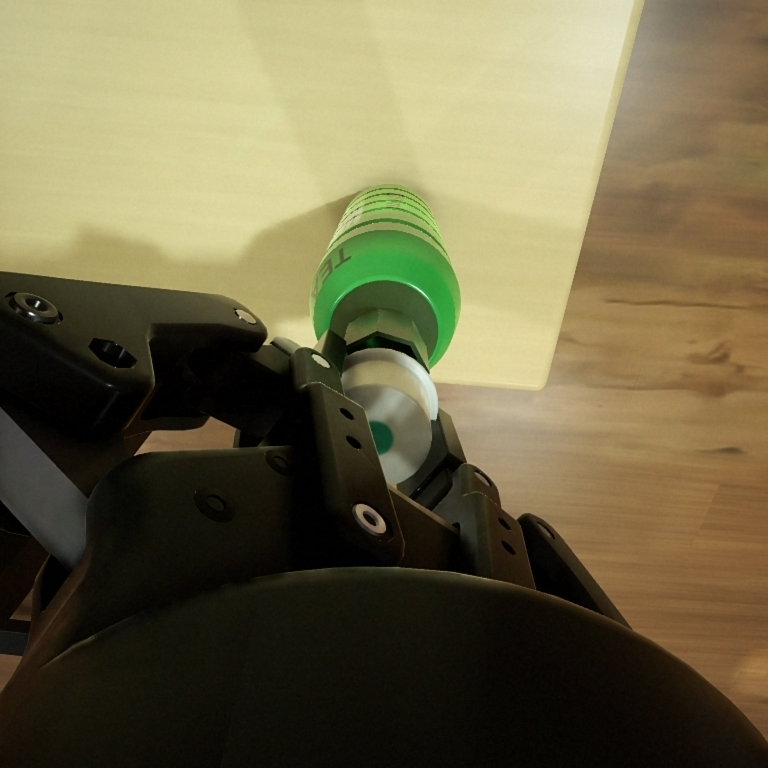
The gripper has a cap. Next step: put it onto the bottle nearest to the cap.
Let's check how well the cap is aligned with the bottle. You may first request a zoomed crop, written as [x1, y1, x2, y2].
[260, 270, 470, 480]
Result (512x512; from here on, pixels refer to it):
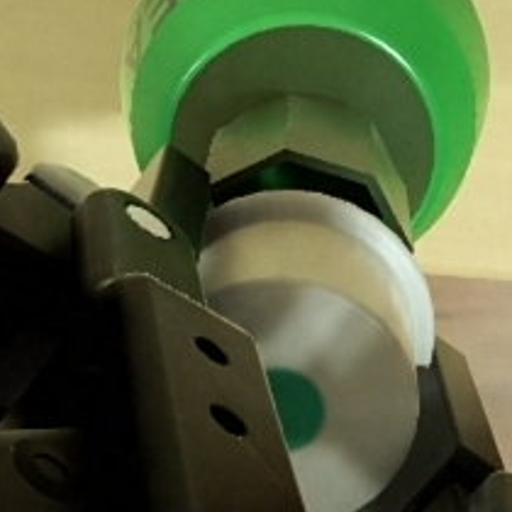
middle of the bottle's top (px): (295,258)
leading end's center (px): (288,328)
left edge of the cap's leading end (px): (142,318)
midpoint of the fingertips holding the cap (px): (272,309)
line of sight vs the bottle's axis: 26°
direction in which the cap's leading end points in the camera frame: [0.04, -0.34, 0.94]
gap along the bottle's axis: 0.0049 m
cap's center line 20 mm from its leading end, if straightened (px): (282,417)
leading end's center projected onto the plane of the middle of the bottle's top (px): (289,309)
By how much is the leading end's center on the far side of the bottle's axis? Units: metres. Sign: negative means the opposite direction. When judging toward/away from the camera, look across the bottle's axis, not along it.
0.0073
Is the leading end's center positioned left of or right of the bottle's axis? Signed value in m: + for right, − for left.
-0.0004
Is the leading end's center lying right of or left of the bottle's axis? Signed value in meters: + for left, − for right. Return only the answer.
0.0004
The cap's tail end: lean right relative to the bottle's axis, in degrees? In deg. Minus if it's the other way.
-1
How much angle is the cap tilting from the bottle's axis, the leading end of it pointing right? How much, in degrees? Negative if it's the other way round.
1
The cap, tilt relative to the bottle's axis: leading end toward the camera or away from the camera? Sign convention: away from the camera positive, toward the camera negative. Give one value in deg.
7
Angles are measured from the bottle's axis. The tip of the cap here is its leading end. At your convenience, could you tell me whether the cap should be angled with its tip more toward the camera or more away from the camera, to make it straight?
Toward
